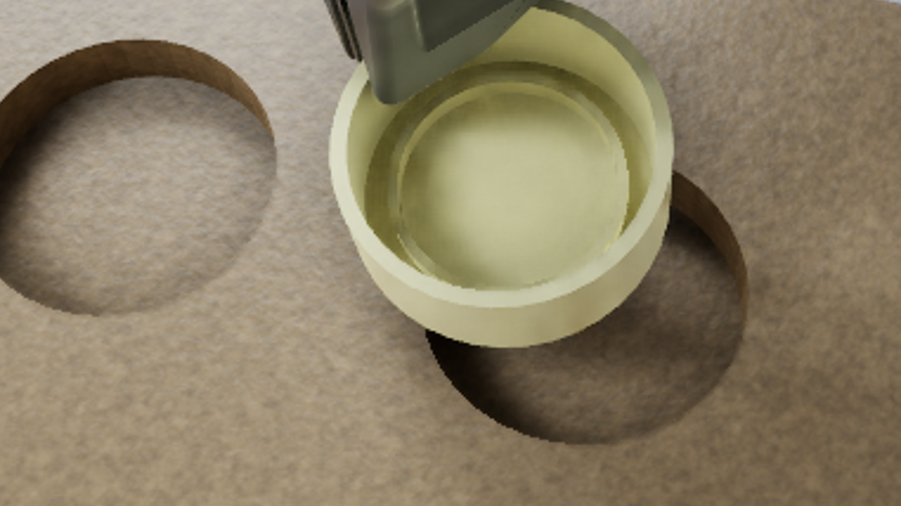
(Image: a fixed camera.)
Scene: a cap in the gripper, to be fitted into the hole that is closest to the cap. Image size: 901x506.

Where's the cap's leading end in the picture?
(509, 197)
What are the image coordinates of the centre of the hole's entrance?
(583, 288)
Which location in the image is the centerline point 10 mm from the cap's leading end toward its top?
(502, 156)
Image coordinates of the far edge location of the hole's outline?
(576, 145)
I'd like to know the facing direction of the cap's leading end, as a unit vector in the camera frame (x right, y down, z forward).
[0.07, 0.35, 0.93]
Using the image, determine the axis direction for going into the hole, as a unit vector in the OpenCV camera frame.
[0.04, 0.45, 0.89]
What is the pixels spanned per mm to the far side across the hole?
9.1
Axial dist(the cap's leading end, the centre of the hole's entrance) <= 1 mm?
no
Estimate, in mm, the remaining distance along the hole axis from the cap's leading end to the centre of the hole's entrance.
9.0 mm
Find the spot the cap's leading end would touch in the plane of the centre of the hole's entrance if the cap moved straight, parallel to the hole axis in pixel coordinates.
(513, 238)
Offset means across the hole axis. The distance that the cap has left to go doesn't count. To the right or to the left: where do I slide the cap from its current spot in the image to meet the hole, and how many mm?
To the right, 6.9 mm
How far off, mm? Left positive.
6.9 mm
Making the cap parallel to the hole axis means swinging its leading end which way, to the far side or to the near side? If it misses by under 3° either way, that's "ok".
near side
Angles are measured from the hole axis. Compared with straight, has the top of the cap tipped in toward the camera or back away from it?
It has tipped 6 degrees in toward the camera.
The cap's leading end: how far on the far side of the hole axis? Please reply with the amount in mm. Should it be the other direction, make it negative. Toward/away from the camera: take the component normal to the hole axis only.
5.9
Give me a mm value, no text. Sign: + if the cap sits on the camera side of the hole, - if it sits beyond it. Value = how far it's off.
-5.9
